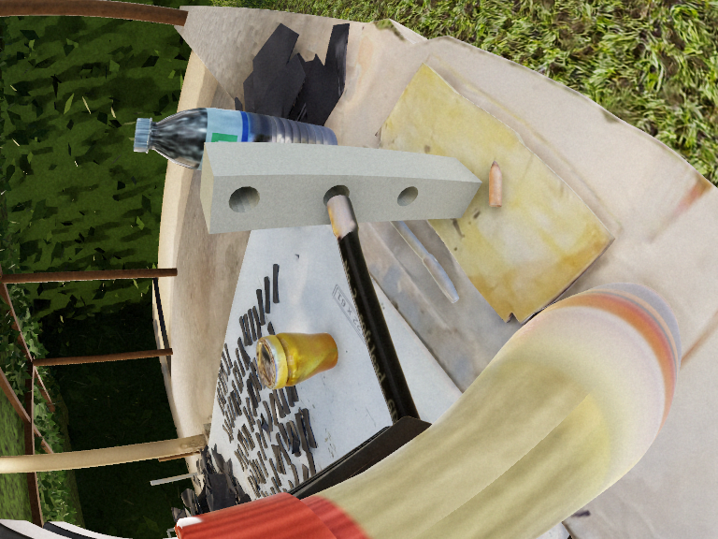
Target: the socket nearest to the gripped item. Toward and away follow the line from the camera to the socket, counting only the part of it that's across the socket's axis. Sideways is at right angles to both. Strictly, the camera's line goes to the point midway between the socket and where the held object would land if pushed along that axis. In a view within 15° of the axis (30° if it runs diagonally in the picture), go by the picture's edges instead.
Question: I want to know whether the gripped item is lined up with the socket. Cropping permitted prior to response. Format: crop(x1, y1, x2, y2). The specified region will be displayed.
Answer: crop(280, 150, 410, 280)
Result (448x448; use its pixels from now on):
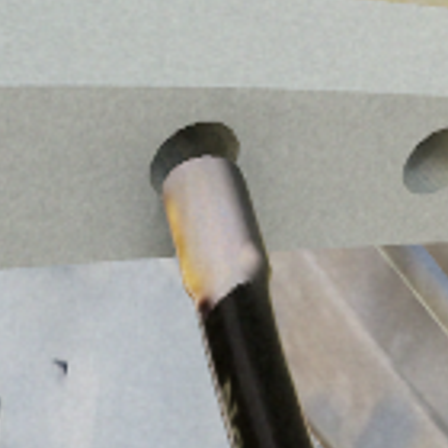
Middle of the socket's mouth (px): [194, 162]
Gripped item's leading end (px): [201, 183]
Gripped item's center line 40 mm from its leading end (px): [273, 409]
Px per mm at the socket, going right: 7.1
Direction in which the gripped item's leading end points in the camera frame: [-0.25, -0.80, 0.55]
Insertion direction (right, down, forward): [-0.45, -0.71, 0.54]
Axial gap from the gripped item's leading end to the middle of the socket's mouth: 2.4 mm
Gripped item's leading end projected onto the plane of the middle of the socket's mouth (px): [194, 172]

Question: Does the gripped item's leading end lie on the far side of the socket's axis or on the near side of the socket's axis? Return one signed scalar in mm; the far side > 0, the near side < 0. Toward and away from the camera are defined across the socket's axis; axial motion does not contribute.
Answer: 1.8

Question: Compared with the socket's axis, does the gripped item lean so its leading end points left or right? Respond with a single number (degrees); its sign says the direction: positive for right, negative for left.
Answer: 12

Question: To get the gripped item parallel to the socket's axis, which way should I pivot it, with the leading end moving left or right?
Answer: Left
